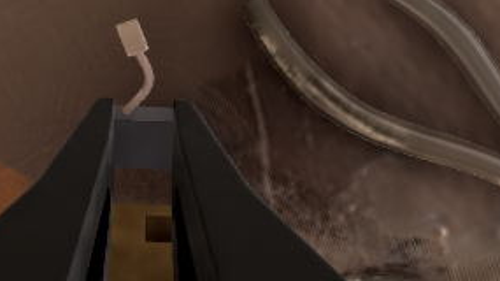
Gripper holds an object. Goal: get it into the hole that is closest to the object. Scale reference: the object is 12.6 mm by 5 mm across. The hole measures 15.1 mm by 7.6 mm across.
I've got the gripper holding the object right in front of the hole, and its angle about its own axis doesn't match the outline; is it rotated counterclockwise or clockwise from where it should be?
It's rotated 5° clockwise from where it should be.
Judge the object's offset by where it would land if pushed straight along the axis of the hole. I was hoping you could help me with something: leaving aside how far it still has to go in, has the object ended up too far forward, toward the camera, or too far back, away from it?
forward
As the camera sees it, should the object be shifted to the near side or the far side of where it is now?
the far side
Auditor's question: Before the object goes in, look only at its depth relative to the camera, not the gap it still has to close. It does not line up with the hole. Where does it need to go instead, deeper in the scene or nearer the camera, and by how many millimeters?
Deeper in the scene, 9.1 mm
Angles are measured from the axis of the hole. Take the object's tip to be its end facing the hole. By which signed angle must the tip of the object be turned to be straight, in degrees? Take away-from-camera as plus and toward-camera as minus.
+4°
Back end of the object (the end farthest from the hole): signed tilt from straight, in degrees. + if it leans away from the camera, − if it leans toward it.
4°
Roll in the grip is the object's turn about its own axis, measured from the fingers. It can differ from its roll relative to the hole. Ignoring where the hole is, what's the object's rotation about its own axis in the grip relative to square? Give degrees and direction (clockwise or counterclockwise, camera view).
6° clockwise
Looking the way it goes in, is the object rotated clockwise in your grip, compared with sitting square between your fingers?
Yes
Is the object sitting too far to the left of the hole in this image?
Yes
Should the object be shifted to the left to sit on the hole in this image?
No
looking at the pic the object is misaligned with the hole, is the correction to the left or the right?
to the right
